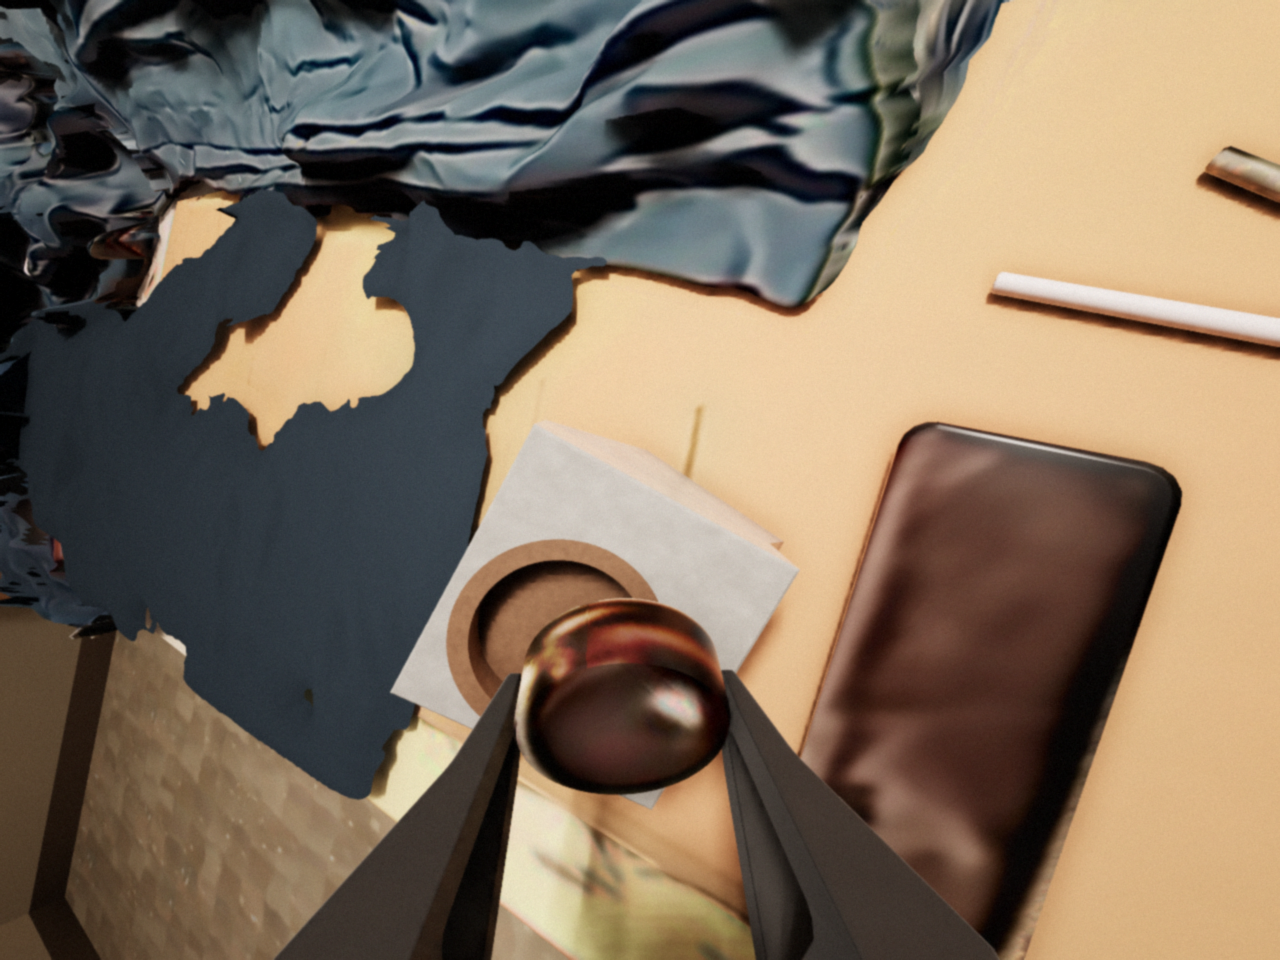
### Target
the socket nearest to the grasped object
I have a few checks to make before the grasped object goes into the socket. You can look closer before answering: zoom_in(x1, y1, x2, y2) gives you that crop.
zoom_in(380, 400, 820, 840)
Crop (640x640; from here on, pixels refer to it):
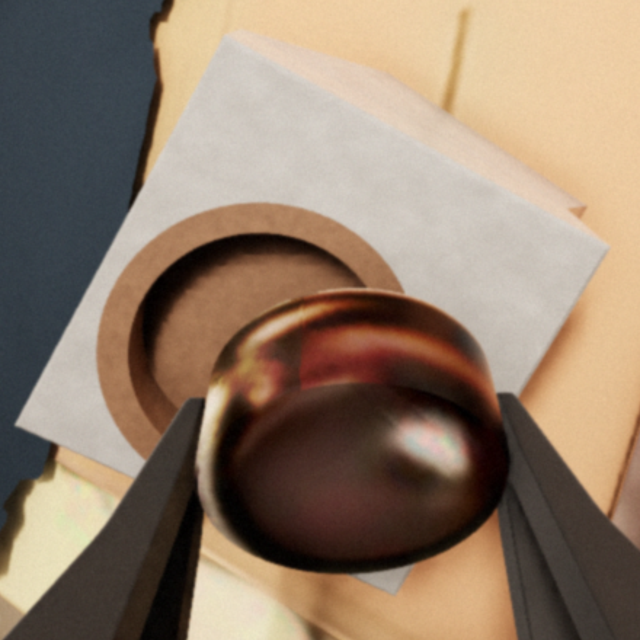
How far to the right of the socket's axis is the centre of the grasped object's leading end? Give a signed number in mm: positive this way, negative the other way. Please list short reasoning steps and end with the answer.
Leading end at [351, 391], socket at [259, 356]
Gap along the axis ≈ 16.3 mm
Pushed straight in, it lands at [349, 351]
Its miss has a component of 89.3 px to the right
Scale that way ≈ 4.7 px/mm
Offset = 89.3 / 4.7 = 19.0 mm
Answer: 19.0
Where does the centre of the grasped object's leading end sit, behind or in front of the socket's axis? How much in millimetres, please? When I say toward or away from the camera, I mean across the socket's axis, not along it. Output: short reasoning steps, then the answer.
Leading end at [351, 391], socket at [259, 356]
Gap along the axis ≈ 16.3 mm
Pushed straight in, it lands at [349, 351]
Its miss has a component of 8.4 px toward the viewer
Scale that way ≈ 4.4 px/mm
Offset = 8.4 / 4.4 = 1.9 mm
Answer: in front, 1.9 mm
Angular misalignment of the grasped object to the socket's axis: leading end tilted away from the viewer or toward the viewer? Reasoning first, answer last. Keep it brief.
If it were straight, the grasped object would be seen about 29° from end-on
It's seen about 50° from end-on
Its back end leans 50 - 29 = 21° away from the viewer, so its leading end points toward the viewer
Answer: toward
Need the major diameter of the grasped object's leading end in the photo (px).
280 px
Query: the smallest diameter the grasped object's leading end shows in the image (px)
191 px
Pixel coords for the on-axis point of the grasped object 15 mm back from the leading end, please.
[353, 461]
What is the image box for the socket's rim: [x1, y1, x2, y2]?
[128, 233, 387, 473]
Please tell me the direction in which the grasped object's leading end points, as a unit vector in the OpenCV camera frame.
[-0.05, -0.50, 0.87]
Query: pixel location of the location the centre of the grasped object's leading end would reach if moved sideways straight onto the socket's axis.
[251, 397]
